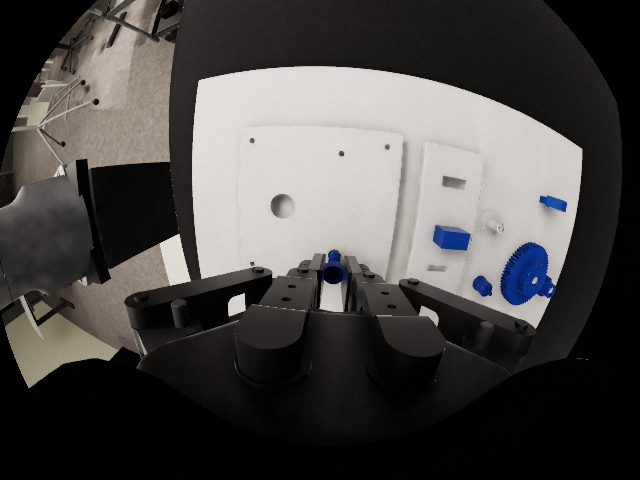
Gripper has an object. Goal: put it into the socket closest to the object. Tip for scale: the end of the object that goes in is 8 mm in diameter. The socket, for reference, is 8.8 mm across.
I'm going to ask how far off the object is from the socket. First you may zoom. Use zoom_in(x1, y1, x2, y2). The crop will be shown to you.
zoom_in(290, 220, 390, 320)
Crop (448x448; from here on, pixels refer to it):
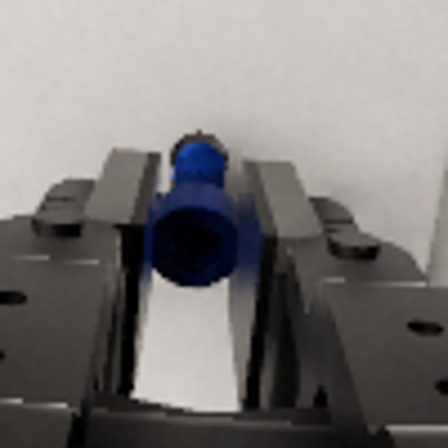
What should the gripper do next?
It's lined up and straight, so slide it straight in.
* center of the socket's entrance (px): (199, 159)
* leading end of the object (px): (199, 163)
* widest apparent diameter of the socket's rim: 57 px
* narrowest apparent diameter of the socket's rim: 51 px
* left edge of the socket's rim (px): (170, 157)
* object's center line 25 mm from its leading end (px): (195, 237)
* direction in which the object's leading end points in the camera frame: [0.08, -0.33, 0.94]
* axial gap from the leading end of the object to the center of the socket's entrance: 0.08 cm
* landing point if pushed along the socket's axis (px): (199, 162)
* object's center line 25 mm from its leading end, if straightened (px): (193, 233)
